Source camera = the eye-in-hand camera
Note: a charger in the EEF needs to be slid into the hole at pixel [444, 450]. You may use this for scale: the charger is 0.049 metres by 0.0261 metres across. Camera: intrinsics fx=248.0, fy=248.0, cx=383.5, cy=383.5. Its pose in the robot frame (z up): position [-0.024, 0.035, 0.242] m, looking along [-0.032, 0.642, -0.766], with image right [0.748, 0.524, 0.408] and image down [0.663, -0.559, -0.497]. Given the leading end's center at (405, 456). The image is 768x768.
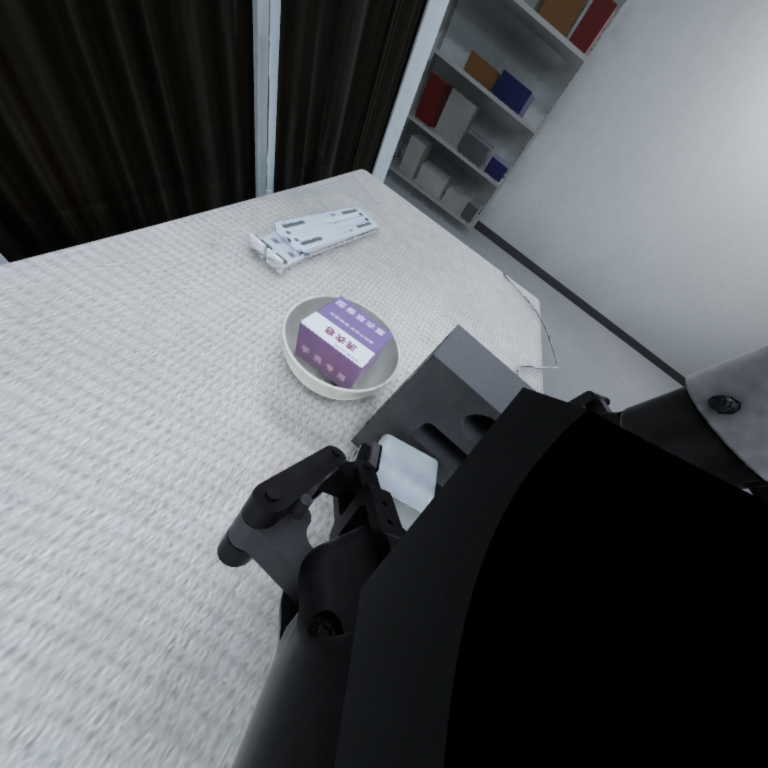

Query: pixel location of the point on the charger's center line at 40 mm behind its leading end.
(394, 498)

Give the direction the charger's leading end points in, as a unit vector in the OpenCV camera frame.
[0.27, -0.46, 0.85]

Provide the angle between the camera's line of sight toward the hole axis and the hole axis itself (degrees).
54 degrees

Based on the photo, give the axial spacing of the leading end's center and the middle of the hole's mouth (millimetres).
9.4 mm

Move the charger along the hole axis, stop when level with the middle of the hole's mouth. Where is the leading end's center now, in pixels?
(410, 448)

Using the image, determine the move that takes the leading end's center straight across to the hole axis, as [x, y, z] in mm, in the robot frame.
[14.7, 0.0, 27.6]

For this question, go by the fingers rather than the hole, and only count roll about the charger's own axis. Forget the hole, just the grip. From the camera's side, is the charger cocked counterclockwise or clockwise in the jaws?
counterclockwise

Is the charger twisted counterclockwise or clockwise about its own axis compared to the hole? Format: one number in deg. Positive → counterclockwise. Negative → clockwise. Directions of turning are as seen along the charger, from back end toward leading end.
10

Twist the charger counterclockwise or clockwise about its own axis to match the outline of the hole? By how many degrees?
Clockwise, 10 degrees

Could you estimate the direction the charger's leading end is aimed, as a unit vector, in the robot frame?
[-0.13, 0.94, -0.31]

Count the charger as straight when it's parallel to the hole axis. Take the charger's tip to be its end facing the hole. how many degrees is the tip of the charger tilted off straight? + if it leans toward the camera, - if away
-15°

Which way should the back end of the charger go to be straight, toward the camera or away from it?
Away from the camera, by 15°.

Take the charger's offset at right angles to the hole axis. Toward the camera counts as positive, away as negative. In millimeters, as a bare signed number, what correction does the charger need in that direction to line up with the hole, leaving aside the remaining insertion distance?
21.7

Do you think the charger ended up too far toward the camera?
No

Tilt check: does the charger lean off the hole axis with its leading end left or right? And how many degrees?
Left, 13 degrees

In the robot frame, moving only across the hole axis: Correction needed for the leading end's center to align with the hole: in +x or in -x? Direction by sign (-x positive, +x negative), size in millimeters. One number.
-14.7
